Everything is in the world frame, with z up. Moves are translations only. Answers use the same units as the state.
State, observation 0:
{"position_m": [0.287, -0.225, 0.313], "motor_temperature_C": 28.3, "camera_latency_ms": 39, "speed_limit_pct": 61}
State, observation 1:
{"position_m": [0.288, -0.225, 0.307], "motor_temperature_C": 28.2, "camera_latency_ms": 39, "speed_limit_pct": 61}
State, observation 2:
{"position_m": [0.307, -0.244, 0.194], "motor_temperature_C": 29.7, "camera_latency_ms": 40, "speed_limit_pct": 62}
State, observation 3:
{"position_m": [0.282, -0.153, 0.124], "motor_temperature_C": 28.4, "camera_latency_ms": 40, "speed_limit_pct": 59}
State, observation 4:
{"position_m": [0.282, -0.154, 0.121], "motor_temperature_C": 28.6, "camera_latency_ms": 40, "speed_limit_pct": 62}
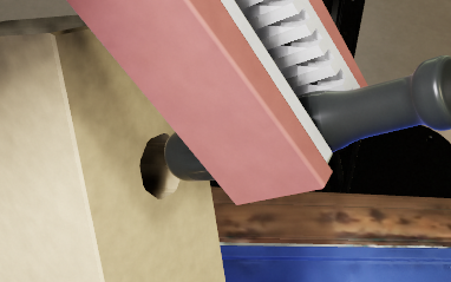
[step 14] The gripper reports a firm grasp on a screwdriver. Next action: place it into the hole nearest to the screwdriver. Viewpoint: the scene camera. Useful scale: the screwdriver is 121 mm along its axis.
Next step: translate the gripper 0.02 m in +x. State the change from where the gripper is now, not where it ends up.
[0.020, 0.000, 0.000]

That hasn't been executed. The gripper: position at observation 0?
[0.287, -0.225, 0.313]
